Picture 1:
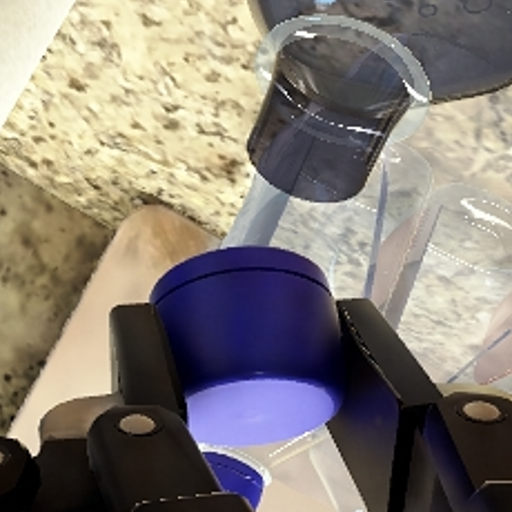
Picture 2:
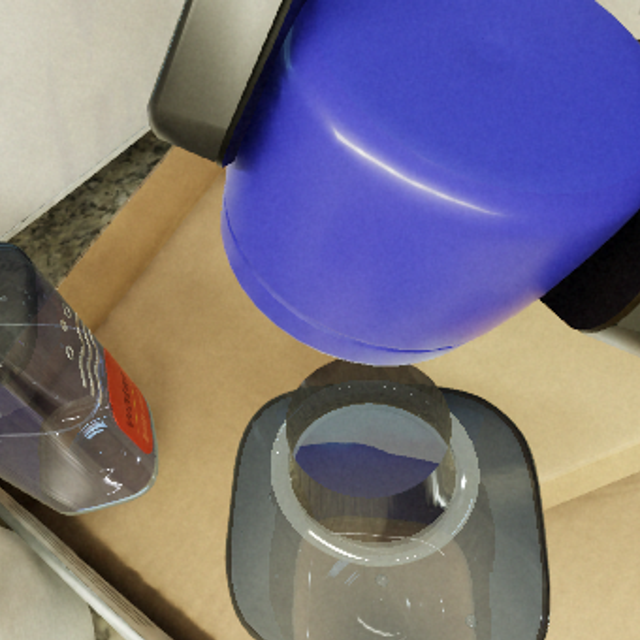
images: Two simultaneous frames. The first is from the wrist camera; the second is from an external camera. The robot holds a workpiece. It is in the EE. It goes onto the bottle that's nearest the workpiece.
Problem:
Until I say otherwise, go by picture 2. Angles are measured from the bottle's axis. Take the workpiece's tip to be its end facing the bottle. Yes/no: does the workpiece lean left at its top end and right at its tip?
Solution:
no

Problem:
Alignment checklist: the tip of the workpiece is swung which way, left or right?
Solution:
left

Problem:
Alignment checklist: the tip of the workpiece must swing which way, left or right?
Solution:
right

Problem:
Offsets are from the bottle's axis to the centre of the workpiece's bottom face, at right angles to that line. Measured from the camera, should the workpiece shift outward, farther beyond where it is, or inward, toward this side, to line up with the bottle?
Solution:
Inward

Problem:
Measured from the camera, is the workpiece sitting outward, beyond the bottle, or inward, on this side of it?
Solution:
Outward

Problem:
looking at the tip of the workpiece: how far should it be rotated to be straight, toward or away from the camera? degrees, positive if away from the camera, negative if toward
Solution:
-4.3°

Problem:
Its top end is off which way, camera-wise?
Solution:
Toward the camera.
